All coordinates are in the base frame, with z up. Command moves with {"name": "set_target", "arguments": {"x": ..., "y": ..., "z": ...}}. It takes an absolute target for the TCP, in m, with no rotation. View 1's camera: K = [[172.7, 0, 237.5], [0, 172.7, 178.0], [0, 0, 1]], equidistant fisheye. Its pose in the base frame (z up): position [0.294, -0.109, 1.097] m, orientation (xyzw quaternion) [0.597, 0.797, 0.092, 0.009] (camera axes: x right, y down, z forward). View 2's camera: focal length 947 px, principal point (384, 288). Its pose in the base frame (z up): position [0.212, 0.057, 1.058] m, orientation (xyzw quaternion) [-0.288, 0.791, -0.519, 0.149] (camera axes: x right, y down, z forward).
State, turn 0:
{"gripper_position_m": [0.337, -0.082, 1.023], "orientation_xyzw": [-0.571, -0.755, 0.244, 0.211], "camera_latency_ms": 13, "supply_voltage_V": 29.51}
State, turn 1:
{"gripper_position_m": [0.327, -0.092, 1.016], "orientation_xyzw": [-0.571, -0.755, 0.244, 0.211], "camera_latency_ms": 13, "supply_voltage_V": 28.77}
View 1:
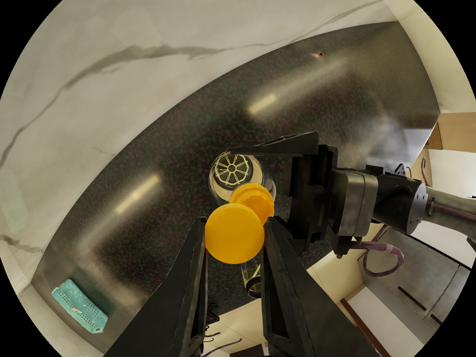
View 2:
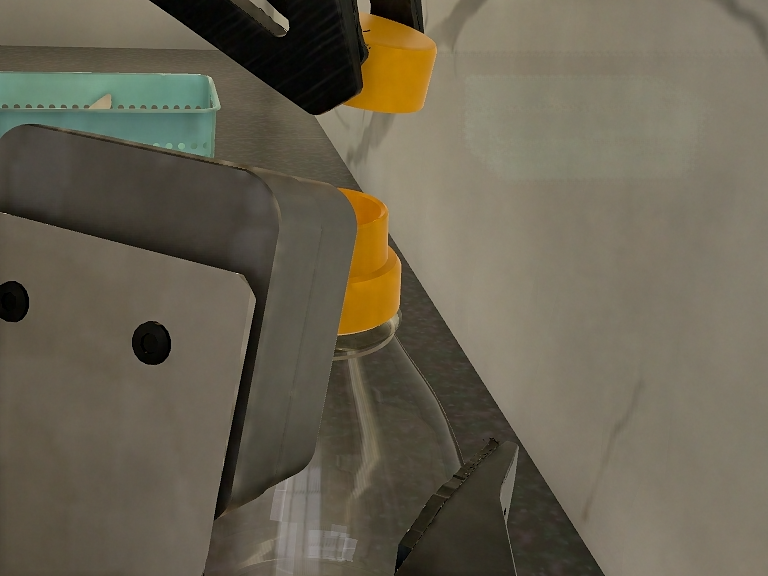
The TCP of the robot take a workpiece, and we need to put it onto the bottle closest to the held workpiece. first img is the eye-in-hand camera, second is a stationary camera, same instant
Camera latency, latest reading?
13 ms

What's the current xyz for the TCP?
[0.327, -0.092, 1.016]

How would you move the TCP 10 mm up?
{"name": "set_target", "arguments": {"x": 0.327, "y": -0.092, "z": 1.026}}

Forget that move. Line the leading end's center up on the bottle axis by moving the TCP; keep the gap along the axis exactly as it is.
{"name": "set_target", "arguments": {"x": 0.321, "y": -0.077, "z": 1.016}}
